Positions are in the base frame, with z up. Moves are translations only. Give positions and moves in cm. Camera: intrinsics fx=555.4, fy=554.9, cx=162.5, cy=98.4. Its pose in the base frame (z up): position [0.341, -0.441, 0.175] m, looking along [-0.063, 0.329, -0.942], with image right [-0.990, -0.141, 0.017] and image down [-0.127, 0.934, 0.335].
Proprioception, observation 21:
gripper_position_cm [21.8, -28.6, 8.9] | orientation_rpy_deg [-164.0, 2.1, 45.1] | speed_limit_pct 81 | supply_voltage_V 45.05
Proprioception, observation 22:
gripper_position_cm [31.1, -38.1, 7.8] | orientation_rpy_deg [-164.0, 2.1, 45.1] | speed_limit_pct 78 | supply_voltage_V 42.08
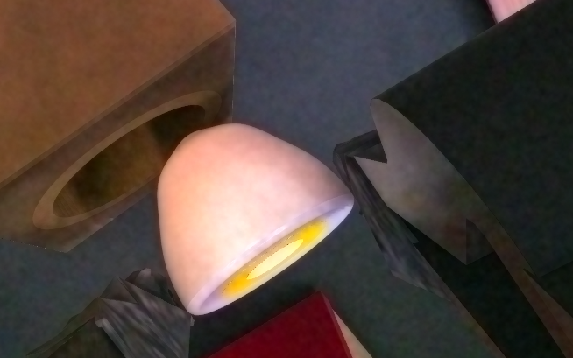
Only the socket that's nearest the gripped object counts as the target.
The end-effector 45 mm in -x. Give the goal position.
[26.6, -38.1, 7.8]

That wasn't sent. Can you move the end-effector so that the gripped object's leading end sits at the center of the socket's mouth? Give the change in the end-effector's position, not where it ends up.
[1.2, 0.7, 0.1]

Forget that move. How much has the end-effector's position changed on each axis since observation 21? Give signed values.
[9.3, -9.5, -1.1]

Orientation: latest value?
[-164.0, 2.1, 45.1]
